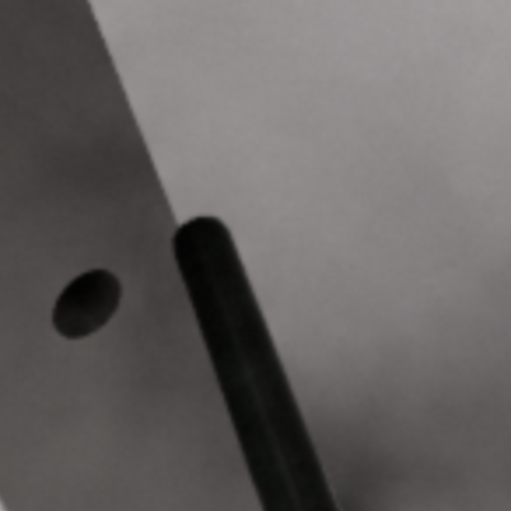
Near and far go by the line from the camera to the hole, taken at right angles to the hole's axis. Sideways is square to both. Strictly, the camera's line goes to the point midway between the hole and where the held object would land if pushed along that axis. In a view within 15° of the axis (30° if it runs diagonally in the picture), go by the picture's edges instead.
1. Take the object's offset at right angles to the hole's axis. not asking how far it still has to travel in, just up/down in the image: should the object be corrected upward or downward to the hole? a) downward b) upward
a

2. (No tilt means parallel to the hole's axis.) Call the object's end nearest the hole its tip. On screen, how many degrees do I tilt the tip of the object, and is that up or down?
21.1°, down

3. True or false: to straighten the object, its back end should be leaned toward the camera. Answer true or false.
false

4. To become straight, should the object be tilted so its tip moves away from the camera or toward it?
It should be tilted so its tip moves toward the camera.
